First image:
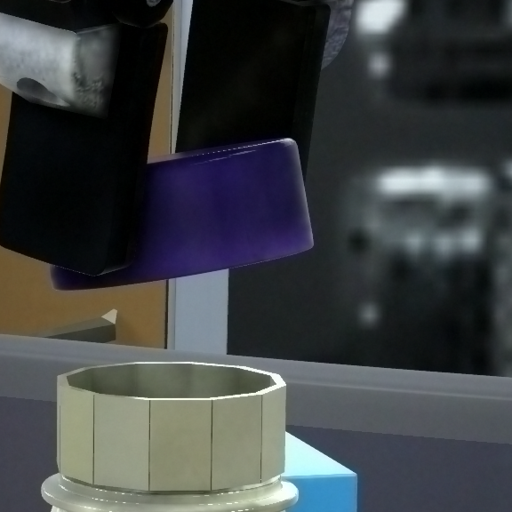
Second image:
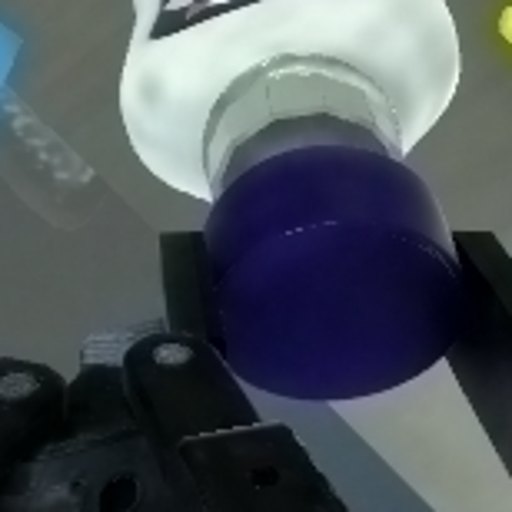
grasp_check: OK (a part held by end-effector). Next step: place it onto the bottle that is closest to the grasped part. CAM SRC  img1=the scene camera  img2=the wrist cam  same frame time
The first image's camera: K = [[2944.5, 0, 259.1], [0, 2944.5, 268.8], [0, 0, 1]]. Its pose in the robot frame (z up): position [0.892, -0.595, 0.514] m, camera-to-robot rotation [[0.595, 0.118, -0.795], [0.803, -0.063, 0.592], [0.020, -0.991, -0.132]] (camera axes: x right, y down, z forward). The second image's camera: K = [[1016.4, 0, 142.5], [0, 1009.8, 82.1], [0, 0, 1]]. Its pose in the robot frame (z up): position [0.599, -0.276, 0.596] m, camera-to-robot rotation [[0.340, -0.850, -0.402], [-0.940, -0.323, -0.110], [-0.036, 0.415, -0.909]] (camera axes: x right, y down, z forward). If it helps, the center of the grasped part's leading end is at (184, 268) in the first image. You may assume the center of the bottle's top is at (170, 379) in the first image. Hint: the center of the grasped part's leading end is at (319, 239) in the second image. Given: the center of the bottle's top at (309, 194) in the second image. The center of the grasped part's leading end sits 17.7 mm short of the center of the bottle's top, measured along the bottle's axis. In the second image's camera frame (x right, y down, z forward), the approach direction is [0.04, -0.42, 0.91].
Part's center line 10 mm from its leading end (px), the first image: (173, 205)
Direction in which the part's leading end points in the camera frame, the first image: [0.17, 0.98, 0.06]
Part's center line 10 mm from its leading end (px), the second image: (328, 284)
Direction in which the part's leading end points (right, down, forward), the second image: [-0.01, -0.58, 0.81]
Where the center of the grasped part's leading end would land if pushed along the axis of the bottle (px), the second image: (307, 185)
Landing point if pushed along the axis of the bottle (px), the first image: (182, 380)

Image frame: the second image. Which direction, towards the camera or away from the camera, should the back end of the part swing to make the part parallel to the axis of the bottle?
Towards

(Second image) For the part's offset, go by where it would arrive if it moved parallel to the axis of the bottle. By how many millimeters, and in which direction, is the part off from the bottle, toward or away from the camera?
2 mm toward the camera
